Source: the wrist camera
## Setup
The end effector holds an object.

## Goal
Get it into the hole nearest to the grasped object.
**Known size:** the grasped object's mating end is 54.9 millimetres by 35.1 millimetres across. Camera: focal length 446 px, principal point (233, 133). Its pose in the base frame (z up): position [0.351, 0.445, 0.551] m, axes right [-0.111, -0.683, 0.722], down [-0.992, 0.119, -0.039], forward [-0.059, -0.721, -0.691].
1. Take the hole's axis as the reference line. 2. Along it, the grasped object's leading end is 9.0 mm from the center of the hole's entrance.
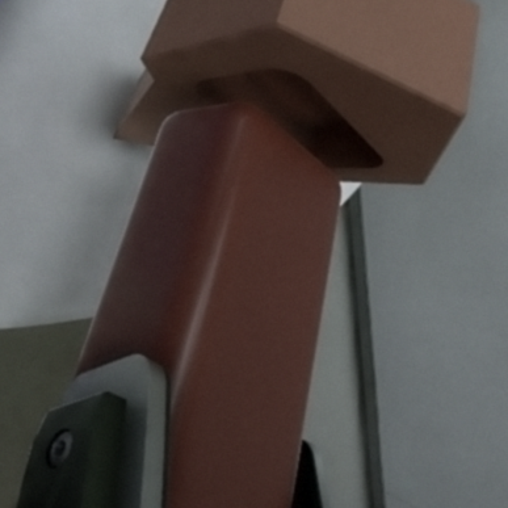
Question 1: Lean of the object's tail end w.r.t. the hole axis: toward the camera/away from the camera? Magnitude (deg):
1° toward

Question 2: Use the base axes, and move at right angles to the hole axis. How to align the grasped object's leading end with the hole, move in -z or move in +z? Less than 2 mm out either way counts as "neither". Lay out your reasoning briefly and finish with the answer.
Move right ≈ 7.8 mm, along [-0.38, -0.55, 0.74]
Move away from the camera ≈ 3.7 mm, along [-0.42, -0.61, -0.67]
z: 7.8 × 0.74 + 3.7 × -0.67 = 3.3 mm
=> +z

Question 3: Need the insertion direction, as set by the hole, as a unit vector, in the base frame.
[0.82, -0.57, 0.00]

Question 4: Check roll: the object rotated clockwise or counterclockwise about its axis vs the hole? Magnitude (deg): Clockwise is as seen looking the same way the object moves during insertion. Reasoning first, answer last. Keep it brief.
Across its leading end, its midline runs from (225, 144) to (300, 139)
Matched to the hole, that would run from (226, 145) to (299, 138)
So it's rolled about 2° clockwise
=> 2° clockwise

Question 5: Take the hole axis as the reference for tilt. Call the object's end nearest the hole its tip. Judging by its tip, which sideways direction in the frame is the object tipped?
Left

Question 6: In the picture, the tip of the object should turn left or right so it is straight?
right

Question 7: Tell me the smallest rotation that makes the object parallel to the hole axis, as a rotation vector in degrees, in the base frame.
[-2, -2, -1]

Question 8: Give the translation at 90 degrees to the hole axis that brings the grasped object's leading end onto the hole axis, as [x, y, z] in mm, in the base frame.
[-4.6, -6.6, 3.3]

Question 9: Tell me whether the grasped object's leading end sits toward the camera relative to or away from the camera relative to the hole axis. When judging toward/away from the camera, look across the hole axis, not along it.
toward

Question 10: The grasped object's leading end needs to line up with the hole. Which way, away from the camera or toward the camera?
away

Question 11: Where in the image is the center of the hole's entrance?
(291, 127)

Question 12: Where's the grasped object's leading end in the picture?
(260, 141)

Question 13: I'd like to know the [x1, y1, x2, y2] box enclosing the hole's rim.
[183, 63, 392, 168]

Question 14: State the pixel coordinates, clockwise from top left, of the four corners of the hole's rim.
(183, 83), (291, 63), (392, 168), (291, 167)

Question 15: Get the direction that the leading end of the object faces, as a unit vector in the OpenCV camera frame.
[0.25, -0.89, 0.38]

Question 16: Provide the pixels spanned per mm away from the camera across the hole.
1.3

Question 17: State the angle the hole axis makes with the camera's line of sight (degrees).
66

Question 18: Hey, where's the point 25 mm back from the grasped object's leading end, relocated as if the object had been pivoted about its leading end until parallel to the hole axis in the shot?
(235, 221)

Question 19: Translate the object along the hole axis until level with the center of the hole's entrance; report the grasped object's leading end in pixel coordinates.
(268, 115)
